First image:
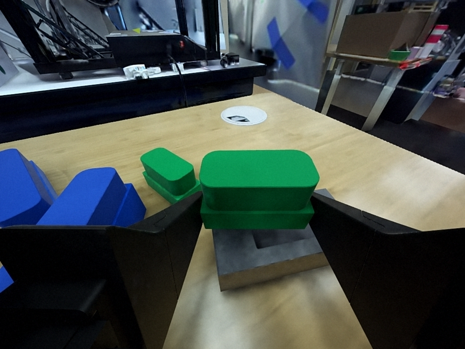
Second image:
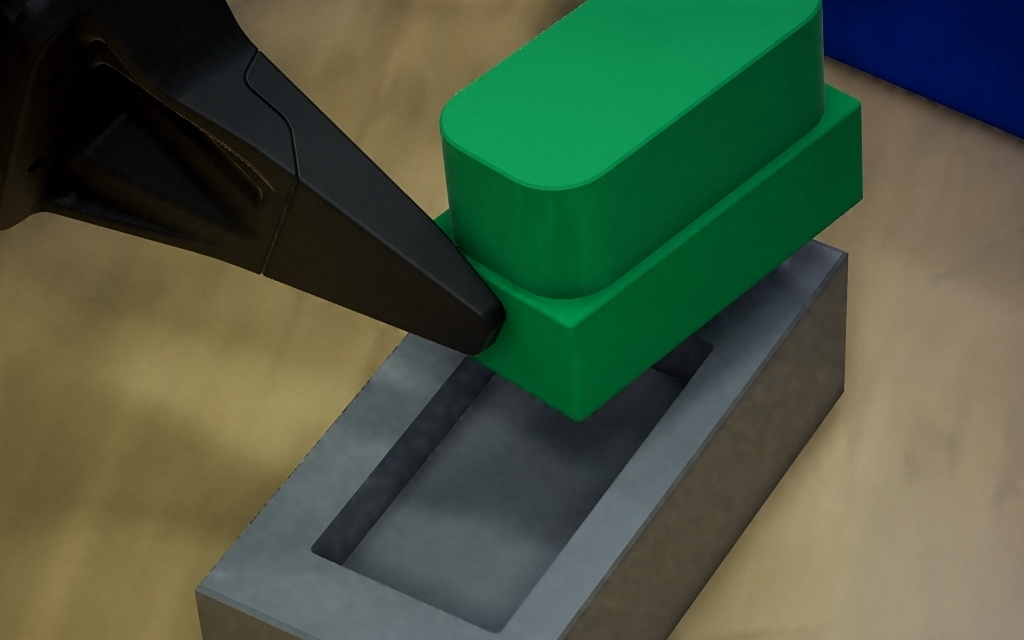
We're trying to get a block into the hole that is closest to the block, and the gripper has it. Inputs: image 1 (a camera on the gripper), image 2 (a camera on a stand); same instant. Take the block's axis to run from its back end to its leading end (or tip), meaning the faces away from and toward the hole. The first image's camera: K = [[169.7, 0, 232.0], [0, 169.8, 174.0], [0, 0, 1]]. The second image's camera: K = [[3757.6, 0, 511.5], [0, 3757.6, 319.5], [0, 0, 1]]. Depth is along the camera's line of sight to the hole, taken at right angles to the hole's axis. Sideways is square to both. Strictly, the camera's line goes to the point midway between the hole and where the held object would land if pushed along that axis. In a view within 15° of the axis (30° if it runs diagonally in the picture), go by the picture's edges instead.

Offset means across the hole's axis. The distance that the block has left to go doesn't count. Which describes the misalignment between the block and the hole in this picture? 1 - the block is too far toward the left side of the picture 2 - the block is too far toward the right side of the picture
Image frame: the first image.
1

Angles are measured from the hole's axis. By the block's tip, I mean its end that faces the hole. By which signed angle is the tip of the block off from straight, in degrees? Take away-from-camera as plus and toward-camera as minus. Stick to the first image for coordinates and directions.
+4°

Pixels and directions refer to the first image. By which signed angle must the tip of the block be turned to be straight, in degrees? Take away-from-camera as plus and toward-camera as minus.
-4°

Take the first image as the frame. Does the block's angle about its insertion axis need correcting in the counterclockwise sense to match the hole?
Yes.

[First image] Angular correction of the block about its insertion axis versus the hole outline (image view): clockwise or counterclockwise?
counterclockwise

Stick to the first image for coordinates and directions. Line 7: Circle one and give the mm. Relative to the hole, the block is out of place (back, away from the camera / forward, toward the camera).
Forward, toward the camera, 11.4 mm
